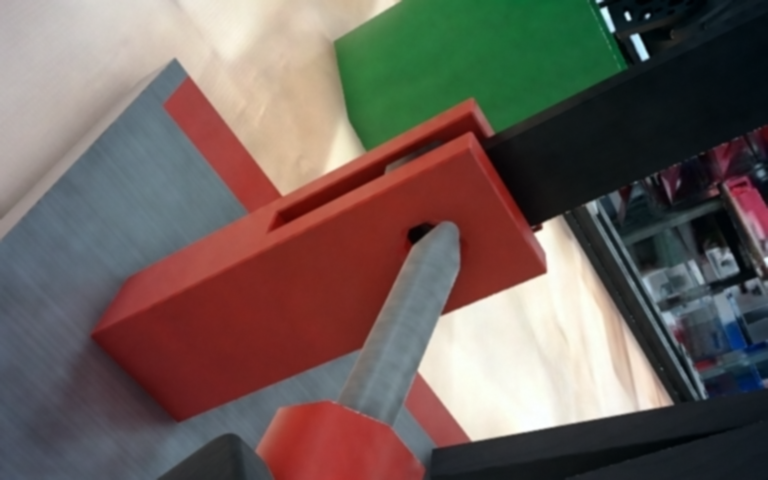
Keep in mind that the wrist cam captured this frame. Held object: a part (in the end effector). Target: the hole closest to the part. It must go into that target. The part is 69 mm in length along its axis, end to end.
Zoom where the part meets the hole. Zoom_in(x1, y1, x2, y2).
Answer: zoom_in(280, 0, 650, 370)
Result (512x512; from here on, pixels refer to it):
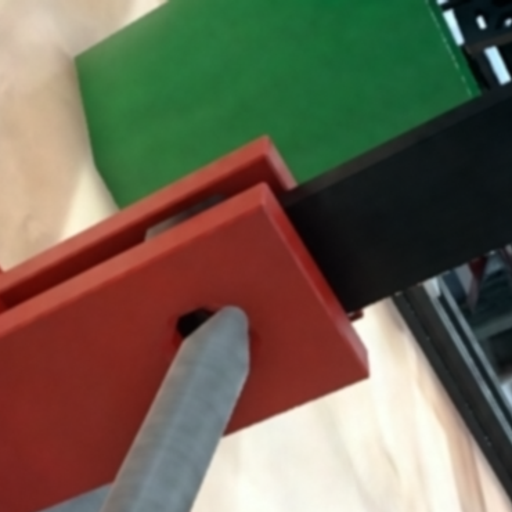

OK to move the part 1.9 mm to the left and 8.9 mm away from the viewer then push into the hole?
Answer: No. Tilt the part's rear end 13 degrees to the right and 8 degrees toward the viewer, pivoting on its leading end. Then make that move, and slide it straight in.

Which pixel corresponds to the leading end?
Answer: (234, 315)

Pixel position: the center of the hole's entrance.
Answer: (210, 344)

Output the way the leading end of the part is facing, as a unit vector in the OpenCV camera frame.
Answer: [0.34, -0.63, 0.70]

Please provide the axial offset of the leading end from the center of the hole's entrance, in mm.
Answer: 8.2 mm

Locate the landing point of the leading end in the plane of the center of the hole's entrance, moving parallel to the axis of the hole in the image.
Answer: (238, 268)

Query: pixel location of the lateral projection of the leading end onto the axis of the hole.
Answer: (205, 394)
